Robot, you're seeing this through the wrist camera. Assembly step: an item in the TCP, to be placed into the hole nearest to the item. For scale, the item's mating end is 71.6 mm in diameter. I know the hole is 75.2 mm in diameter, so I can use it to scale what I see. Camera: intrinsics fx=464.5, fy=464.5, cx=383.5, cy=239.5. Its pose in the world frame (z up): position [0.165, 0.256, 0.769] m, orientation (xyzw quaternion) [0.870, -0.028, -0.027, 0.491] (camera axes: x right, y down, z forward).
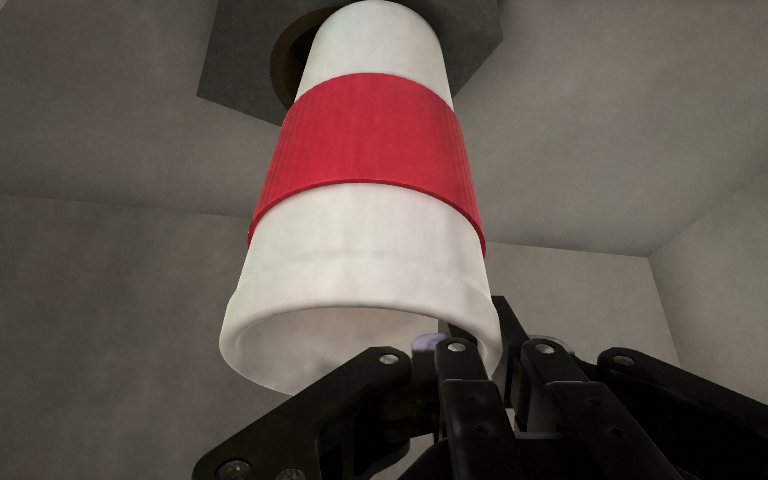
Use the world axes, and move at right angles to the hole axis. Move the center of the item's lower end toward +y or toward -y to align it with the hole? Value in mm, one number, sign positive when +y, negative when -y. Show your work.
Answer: Move to the right ≈ -12.0 mm, along [0.99, -0.16, 0.00]
Move further from the camera ≈ 16.2 mm, along [-0.16, -0.99, 0.00]
y: -12.0 × -0.16 + 16.2 × -0.99 = -14.1 mm
Final answer: -14.1
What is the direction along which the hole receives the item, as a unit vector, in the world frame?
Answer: [0.00, 0.00, -1.00]
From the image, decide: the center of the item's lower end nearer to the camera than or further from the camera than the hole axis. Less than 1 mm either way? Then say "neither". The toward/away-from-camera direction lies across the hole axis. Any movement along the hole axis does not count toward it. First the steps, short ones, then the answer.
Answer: Leading end at (376, 64), hole at (352, 82)
Gap along the axis ≈ 3.7 mm
Pushed straight in, it lands at (376, 59)
Its miss has a component of 25.0 px nearer to the camera
Scale that way ≈ 1.55 px/mm
Offset = 25.0 / 1.55 = 16.1 mm
Final answer: Nearer
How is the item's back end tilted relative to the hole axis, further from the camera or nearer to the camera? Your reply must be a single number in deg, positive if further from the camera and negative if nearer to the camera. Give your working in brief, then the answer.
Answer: If it were straight, the item would be seen about 38° from end-on
It's seen about 34° from end-on
Its back end leans 38 - 34 = 4° nearer to the camera, so its leading end points further from the camera
Final answer: -4
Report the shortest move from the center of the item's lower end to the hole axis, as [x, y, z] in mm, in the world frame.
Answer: [-14.4, -14.0, 0.0]
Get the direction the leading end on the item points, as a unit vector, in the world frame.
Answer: [0.00, -0.07, -1.00]
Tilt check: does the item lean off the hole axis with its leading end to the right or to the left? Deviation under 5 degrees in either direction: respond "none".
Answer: none
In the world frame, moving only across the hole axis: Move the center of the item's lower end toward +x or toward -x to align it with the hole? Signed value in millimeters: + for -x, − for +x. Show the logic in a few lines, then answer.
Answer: Move to the right ≈ -12.0 mm, along [0.99, -0.16, 0.00]
Move further from the camera ≈ 16.2 mm, along [-0.16, -0.99, 0.00]
x: -12.0 × 0.99 + 16.2 × -0.16 = -14.5 mm
Final answer: 14.5
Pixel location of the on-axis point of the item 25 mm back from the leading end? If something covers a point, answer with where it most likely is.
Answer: (375, 95)
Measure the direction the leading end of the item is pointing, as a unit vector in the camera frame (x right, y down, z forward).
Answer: [0.02, -0.82, 0.58]
